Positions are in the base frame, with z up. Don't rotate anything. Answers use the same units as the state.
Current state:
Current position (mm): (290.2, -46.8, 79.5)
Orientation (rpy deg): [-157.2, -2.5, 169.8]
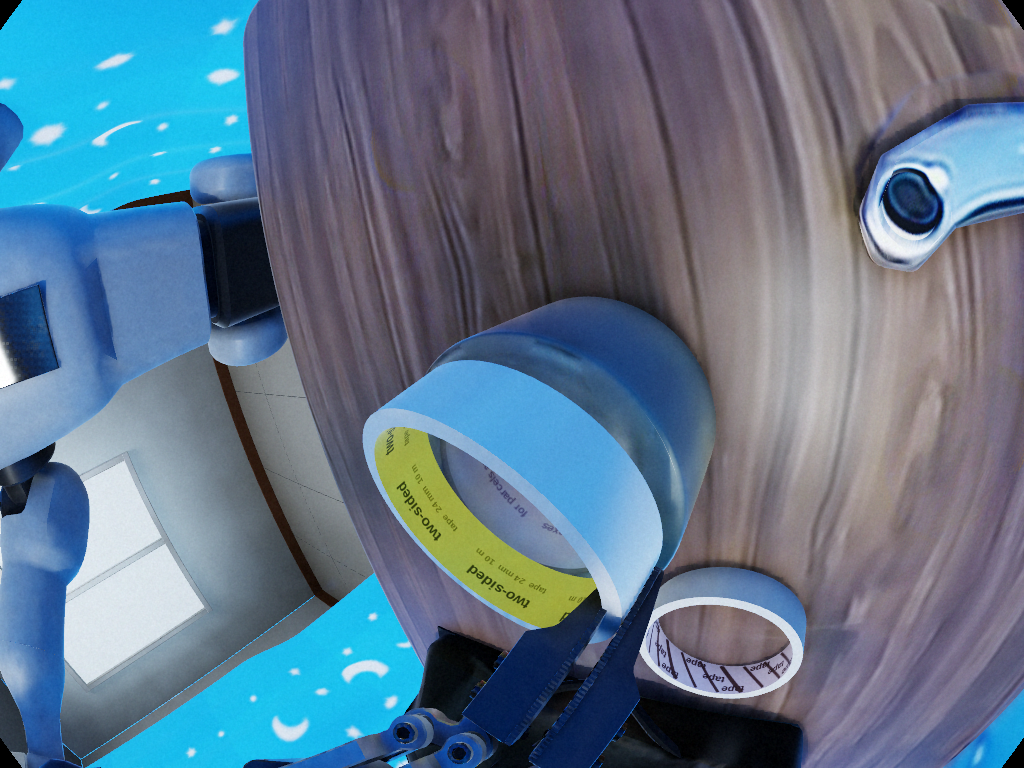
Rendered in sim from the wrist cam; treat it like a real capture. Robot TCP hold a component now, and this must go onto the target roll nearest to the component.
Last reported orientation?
[-157.2, -2.5, 169.8]
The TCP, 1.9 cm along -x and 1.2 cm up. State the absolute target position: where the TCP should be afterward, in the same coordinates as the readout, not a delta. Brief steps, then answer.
Now at (290.2, -46.8, 79.5)
Move by (-19.0, 0.0, 12.0)
x: 290.2 - 19.0 = 271.2
y: -46.8 + 0.0 = -46.8
z: 79.5 + 12.0 = 91.5
So: (271.2, -46.8, 91.5)
